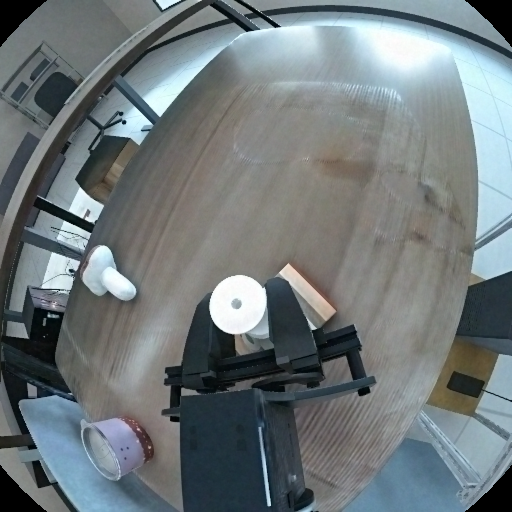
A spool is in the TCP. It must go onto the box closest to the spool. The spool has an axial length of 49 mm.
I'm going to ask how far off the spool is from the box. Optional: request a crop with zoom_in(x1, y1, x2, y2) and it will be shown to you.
zoom_in(180, 180, 410, 410)
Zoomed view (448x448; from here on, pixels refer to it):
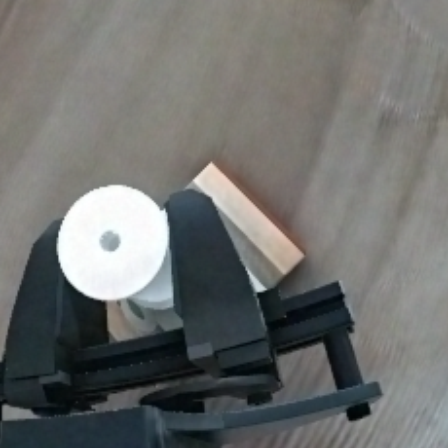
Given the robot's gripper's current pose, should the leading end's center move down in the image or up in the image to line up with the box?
Down
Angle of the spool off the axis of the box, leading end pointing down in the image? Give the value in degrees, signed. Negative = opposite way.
7
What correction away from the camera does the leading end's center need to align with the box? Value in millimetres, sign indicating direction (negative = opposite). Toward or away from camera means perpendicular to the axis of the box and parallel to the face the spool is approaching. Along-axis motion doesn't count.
-8.6
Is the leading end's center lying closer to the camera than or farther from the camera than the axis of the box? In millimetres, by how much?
Farther, 8.6 mm
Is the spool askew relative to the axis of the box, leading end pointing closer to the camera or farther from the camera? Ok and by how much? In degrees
Farther, 3°
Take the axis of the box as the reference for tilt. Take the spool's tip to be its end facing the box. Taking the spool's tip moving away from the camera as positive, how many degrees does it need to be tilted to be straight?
-3°
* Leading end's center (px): (159, 266)
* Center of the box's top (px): (185, 276)
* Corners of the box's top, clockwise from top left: (76, 291), (214, 157), (308, 252), (155, 389)
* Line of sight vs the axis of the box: 15°
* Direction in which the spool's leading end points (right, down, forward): [0.28, 0.38, 0.88]
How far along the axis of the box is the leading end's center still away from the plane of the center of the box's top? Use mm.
Can't tell exactly from nearly end-on: about 0 to 17 mm. A side view would help.
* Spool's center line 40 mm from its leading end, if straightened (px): (113, 264)
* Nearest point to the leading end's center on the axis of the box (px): (182, 276)
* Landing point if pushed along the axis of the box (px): (162, 267)
